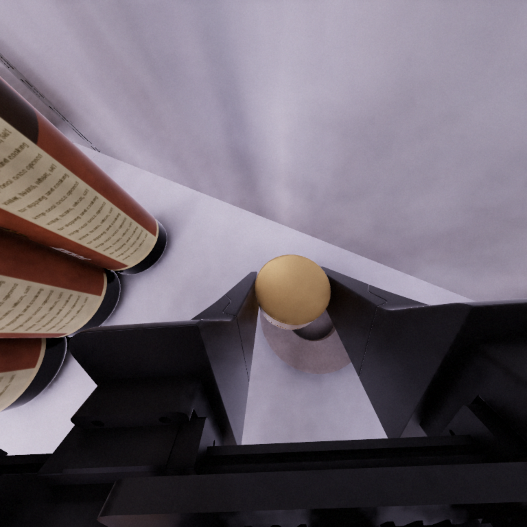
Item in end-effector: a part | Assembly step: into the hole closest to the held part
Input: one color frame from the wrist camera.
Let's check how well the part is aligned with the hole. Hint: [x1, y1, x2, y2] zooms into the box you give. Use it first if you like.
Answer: [200, 230, 370, 400]
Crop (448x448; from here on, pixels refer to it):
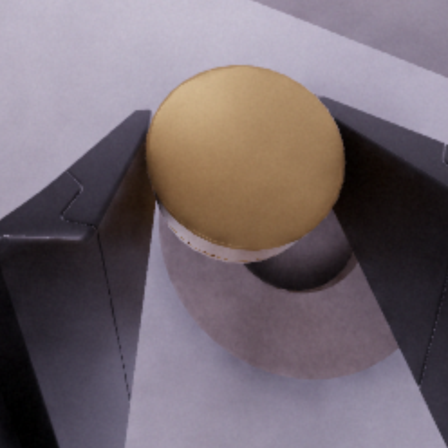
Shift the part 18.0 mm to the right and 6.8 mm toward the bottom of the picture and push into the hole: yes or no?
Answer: No. Tilt the part's rear end 2.7° to the left and 5.3° toward the bottom of the picture, pivoting on its leading end. Then make that move, and guide it straight in.
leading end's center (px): (234, 179)
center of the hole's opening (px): (294, 219)
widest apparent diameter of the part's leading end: 165 px
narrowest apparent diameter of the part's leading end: 153 px
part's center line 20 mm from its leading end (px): (241, 152)
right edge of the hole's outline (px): (365, 218)
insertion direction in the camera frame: [0.11, 0.36, 0.93]
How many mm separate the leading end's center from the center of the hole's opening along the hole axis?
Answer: Hard to tell when looking along the axis: probably 26 to 41 mm. A look from the side would settle it.
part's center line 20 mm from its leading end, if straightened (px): (237, 161)
